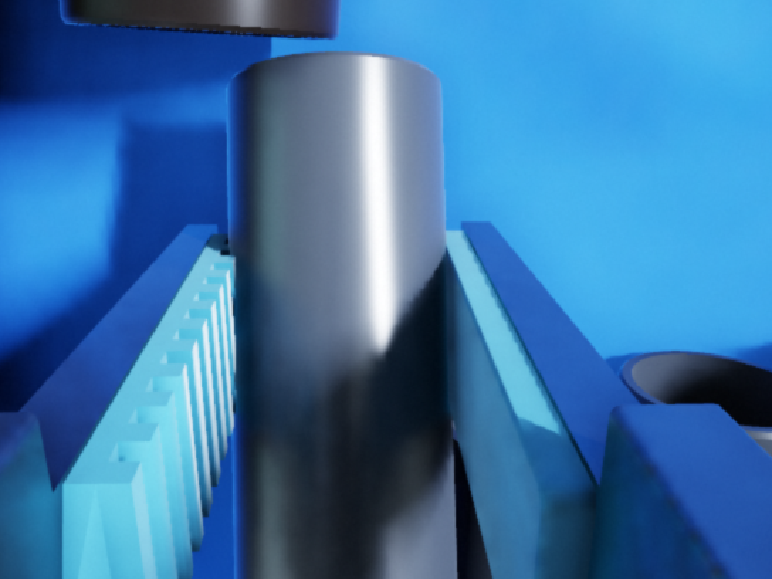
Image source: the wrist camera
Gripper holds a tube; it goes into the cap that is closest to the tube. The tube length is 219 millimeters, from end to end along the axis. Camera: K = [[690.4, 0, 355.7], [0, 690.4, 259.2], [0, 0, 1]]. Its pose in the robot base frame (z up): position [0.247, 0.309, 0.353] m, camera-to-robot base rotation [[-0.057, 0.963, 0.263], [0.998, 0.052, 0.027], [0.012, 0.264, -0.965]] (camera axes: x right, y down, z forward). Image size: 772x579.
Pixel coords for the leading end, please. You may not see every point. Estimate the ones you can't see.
(334, 86)

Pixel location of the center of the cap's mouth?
(205, 29)

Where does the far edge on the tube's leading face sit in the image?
(326, 114)

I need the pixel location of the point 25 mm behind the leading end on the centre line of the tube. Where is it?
(339, 299)

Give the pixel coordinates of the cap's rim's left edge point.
(83, 22)

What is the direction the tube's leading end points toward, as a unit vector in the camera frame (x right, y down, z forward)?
[-0.03, -1.00, 0.05]

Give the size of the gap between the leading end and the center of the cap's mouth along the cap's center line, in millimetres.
5.4

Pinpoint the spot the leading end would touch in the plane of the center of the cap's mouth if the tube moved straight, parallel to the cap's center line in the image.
(336, 38)

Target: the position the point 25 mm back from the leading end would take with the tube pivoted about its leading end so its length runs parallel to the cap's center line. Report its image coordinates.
(324, 288)

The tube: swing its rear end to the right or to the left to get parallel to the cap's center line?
Left

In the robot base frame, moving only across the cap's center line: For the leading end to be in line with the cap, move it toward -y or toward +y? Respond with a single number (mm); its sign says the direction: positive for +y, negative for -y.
-14.2

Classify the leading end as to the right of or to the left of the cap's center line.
Right

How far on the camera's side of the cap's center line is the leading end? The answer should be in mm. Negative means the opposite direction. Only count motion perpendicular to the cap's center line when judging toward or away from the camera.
-2.4

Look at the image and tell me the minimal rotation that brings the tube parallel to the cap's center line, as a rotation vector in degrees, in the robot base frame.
[0, 19, -4]

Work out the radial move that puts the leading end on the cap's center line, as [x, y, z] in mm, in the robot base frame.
[0.0, -14.2, 3.9]

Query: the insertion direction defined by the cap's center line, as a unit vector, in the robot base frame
[-1.00, 0.00, 0.01]

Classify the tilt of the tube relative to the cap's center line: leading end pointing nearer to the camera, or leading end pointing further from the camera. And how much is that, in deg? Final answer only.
19° further

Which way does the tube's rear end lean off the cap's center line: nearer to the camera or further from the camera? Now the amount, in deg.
19° nearer
